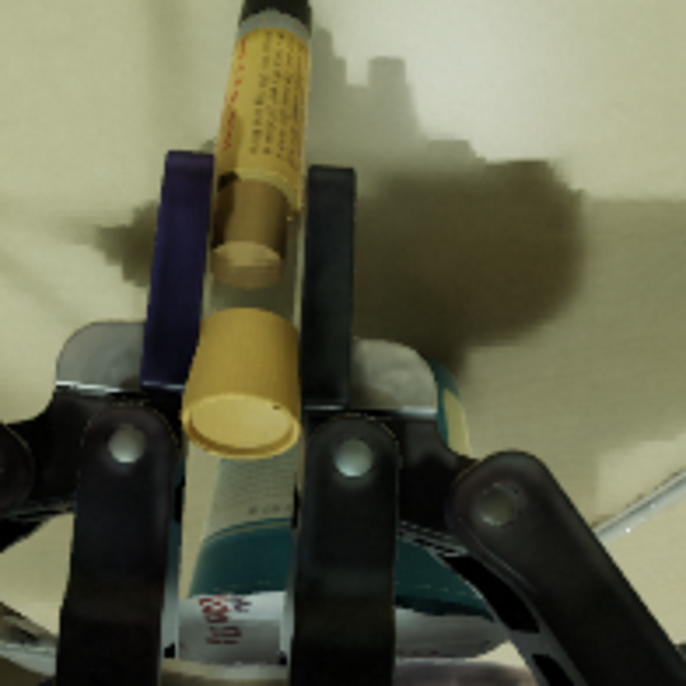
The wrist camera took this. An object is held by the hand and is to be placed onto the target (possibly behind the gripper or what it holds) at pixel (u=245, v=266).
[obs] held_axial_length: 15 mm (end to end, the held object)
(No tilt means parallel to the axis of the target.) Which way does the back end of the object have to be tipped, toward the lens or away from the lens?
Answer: Away from the lens
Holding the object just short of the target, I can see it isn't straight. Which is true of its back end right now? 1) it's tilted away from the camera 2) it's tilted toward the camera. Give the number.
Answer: 2
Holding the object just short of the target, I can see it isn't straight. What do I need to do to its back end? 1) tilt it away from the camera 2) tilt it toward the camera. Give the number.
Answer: 1
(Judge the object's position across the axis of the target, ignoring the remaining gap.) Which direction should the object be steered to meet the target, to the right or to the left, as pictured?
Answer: It should be steered to the left.
